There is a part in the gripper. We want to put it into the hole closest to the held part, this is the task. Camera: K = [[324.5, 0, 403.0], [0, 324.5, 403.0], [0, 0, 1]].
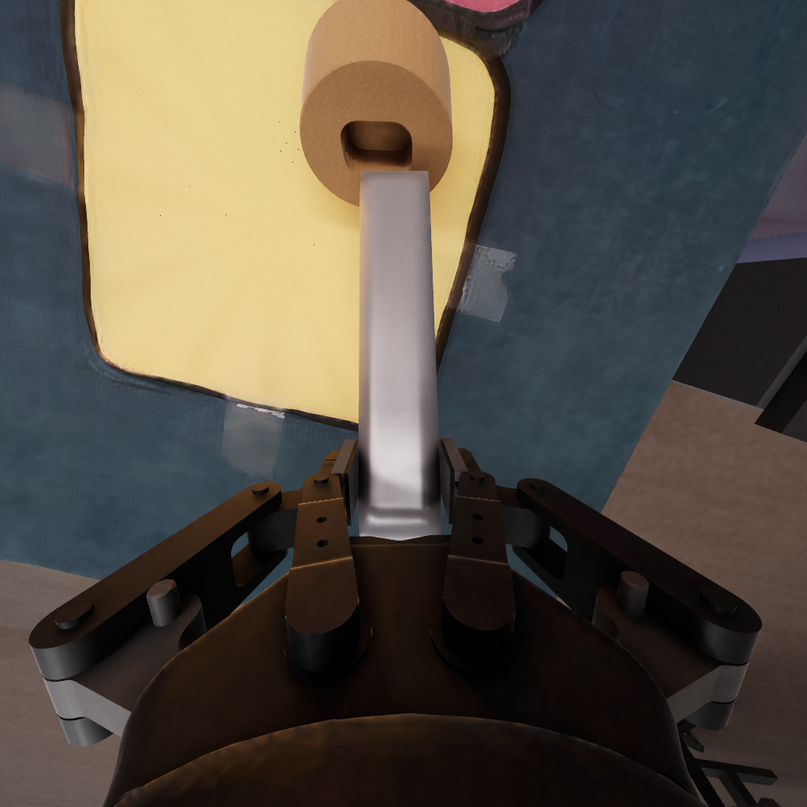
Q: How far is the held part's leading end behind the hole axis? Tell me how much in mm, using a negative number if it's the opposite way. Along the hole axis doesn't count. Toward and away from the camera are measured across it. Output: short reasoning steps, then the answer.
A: Leading end at (394, 170), hole at (377, 151)
Gap along the axis ≈ 11.1 mm
Pushed straight in, it lands at (394, 154)
Its miss has a component of 1.4 px away from the viewer
Scale that way ≈ 1.77 px/mm
Offset = 1.4 / 1.77 = 0.8 mm
So: 0.8

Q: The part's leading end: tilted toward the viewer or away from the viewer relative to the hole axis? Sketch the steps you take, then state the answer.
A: Leading end at (394, 170)
50 mm back along its center line: (396, 254)
If it were straight, that would be at (394, 250)
The difference has a component of 3.7 px away from the viewer
At about 1.31 px/mm, that's 3.7 / 1.31 = 2.8 mm
Its back end leans asin(2.8 / 50) = 3° that way, so its leading end points toward the viewer
So: Toward

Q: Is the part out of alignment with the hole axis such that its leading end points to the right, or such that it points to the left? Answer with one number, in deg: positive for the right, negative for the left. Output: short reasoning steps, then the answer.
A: Leading end at (394, 170)
50 mm back along its center line: (396, 254)
If it were straight, that would be at (394, 250)
The difference has a component of 1.8 px to the right
At about 1.95 px/mm, that's 1.8 / 1.95 = 0.9 mm
Its back end leans asin(0.9 / 50) = 1° that way, so its leading end points to the left
So: -1
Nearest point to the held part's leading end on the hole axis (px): (377, 168)
